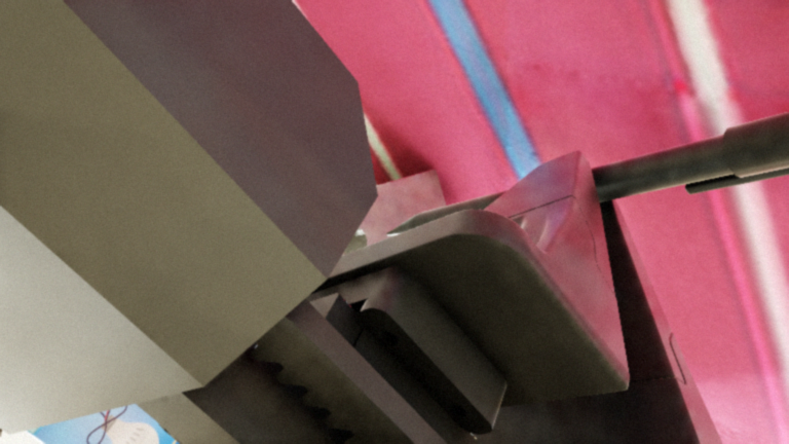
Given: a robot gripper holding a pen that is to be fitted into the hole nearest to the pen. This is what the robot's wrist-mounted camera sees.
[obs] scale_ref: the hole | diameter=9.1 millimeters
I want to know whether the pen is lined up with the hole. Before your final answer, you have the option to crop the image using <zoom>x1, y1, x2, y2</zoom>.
<zoom>310, 160, 430, 280</zoom>
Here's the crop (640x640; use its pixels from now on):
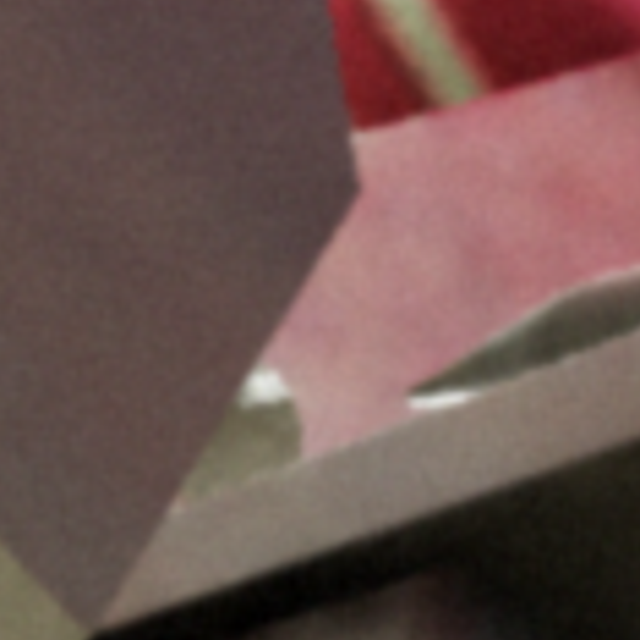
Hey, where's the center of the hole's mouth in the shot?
[231, 434]
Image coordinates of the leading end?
[411, 398]
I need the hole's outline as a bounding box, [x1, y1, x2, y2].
[158, 351, 302, 518]
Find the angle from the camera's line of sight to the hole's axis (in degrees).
30 deg
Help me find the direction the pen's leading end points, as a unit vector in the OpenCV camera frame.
[-0.62, 0.16, 0.77]
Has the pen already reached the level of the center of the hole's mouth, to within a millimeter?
No
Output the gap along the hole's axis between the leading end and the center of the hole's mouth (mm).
13.4 mm
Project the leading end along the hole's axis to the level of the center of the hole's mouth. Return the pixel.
[283, 424]
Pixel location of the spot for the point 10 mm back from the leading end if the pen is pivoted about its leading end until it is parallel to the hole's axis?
[516, 376]
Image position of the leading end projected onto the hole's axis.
[357, 408]
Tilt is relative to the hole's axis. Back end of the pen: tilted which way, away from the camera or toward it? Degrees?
Away from the camera, 6°
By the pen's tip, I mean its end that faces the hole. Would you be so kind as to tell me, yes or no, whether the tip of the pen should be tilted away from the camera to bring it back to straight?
Yes
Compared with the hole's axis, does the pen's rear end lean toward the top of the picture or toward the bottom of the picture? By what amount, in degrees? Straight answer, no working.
Up, 1 deg
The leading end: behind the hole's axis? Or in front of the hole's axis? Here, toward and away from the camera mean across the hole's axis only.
Behind
